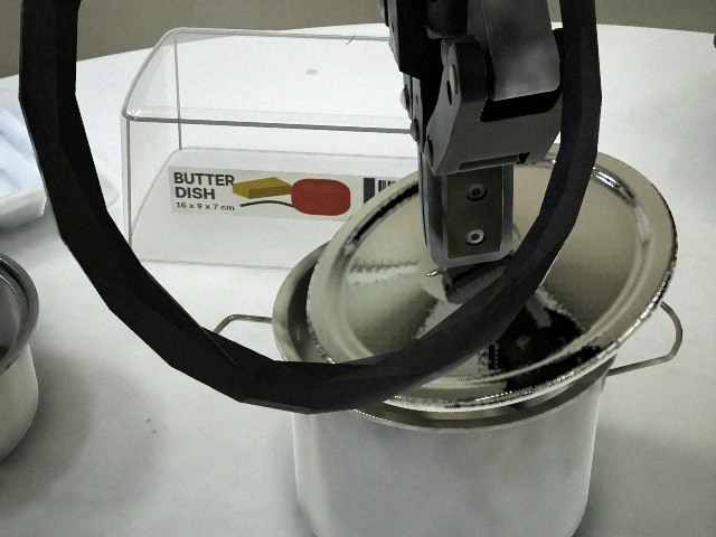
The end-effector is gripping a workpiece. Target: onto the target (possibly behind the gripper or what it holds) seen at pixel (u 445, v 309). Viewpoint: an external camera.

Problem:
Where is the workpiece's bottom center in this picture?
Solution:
[485, 267]

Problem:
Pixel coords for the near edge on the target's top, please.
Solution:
[438, 429]

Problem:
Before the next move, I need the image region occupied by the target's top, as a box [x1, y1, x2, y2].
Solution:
[272, 214, 622, 429]

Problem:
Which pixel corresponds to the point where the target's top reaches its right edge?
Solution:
[623, 317]

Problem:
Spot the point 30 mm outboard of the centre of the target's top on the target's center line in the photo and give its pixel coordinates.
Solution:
[448, 219]

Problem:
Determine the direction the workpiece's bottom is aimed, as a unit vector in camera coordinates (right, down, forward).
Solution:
[0.30, 0.72, 0.63]

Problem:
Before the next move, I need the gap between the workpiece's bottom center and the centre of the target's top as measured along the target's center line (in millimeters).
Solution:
17.2 mm

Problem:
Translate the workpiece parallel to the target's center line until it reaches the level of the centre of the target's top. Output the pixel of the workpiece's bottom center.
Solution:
[483, 317]

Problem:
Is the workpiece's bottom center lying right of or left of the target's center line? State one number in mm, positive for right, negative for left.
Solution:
+10.4

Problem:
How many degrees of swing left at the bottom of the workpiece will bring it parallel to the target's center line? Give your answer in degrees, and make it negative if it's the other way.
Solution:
+15.9

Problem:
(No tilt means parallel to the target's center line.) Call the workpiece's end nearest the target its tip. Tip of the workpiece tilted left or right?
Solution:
Right

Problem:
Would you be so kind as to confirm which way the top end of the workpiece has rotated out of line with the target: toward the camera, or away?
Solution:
Toward

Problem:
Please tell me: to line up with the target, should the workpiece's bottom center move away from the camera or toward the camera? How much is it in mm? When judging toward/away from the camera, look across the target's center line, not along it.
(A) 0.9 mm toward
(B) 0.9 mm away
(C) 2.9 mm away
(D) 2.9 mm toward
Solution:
C
